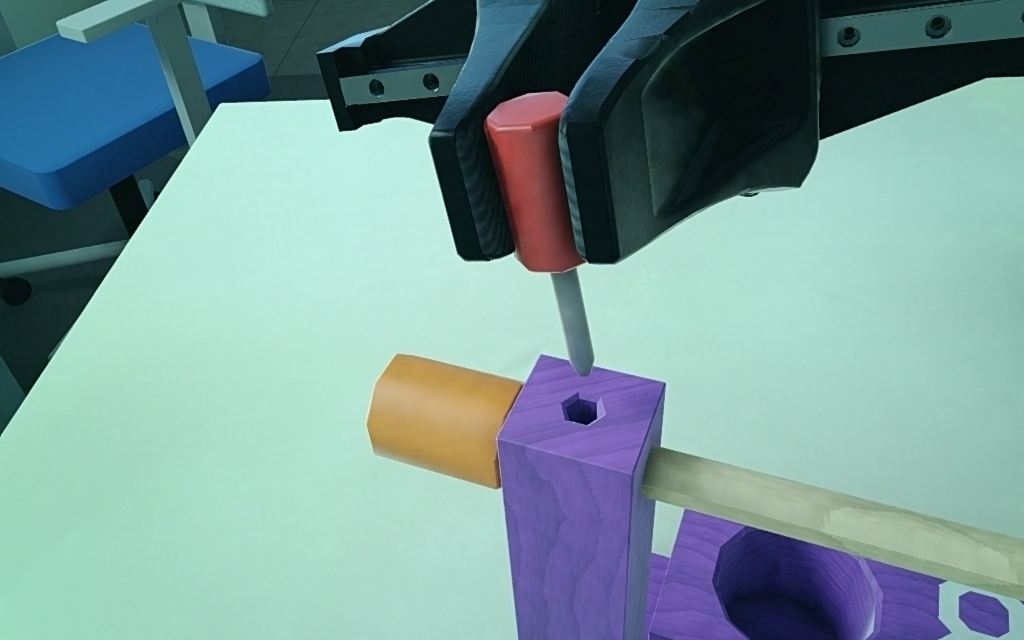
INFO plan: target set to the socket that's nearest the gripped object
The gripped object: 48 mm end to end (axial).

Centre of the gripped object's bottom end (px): (585, 374)
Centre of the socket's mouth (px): (583, 409)
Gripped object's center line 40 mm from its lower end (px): (540, 159)
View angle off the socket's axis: 42.8°
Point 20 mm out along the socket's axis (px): (582, 322)
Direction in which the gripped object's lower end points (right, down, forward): [0.21, 0.81, 0.54]
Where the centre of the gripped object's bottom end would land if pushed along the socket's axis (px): (585, 398)

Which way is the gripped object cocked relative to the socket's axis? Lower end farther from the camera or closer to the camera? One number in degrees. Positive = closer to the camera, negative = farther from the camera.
6.9

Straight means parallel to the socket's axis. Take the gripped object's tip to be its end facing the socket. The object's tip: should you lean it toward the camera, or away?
away

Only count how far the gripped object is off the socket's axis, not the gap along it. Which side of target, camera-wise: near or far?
Far.

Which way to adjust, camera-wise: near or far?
Near.

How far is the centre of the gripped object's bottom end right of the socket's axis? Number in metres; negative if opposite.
0.0003
